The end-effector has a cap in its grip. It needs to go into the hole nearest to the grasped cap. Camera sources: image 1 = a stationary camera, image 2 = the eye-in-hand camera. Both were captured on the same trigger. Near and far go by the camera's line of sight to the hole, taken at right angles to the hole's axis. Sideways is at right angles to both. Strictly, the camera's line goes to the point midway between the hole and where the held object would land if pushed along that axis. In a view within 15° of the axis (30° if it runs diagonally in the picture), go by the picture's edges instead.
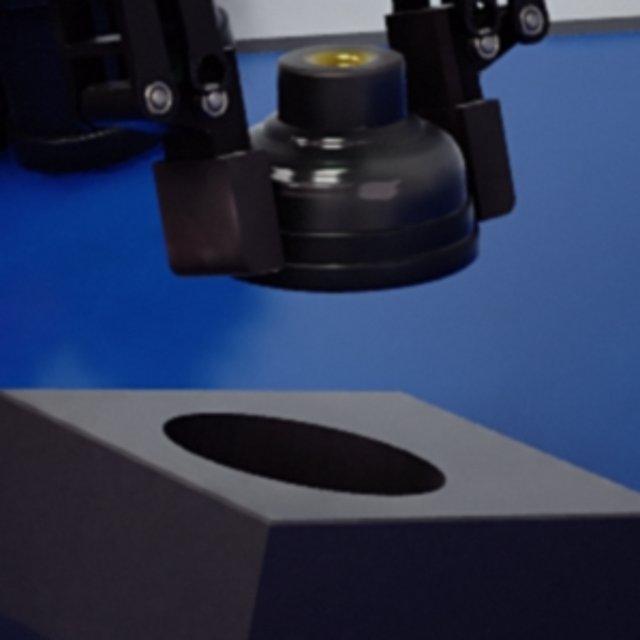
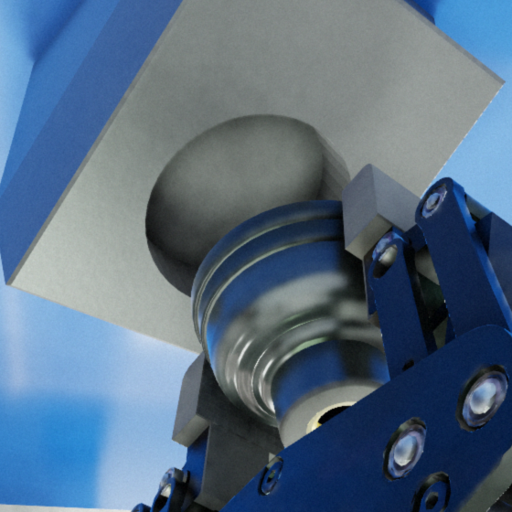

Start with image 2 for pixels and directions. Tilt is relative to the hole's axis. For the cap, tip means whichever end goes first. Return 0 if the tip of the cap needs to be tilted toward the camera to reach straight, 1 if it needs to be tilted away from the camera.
1

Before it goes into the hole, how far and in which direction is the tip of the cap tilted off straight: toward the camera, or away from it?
2° toward the camera

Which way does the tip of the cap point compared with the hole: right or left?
Right
